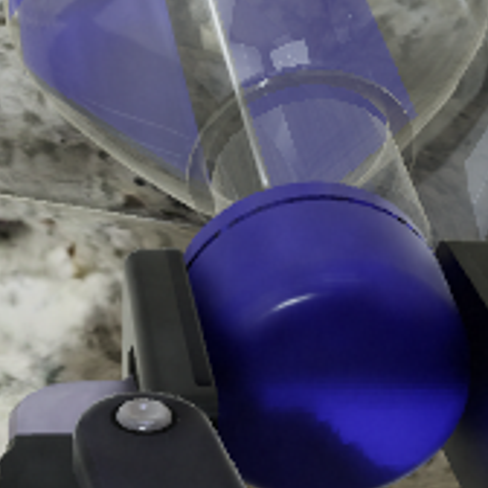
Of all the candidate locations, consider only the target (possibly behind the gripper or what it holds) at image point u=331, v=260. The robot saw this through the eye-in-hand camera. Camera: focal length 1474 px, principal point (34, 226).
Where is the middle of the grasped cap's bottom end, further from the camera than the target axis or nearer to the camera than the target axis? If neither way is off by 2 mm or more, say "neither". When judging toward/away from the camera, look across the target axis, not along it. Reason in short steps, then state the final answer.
Leading end at (302, 298), target at (331, 260)
Gap along the axis ≈ 17.0 mm
Pushed straight on, it lands at (274, 204)
Its miss has a component of 70.4 px nearer to the camera
Scale that way ≈ 5.77 px/mm
Offset = 70.4 / 5.77 = 12.2 mm
Answer: Nearer

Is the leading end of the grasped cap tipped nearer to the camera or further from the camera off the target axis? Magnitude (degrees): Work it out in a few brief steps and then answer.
If it were straight, the grasped cap would be seen about 46° from end-on
It's seen about 34° from end-on
Its back end leans 46 - 34 = 12° nearer to the camera, so its leading end points further from the camera
Answer: 12° further
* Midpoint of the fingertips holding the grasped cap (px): (302, 319)
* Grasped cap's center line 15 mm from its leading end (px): (325, 374)
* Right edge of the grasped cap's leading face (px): (433, 259)
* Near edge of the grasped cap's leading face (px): (266, 188)
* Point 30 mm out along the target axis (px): (390, 437)
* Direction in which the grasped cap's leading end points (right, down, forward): [-0.01, -0.50, 0.87]
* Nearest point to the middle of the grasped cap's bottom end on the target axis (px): (363, 355)
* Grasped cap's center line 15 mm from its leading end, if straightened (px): (330, 394)
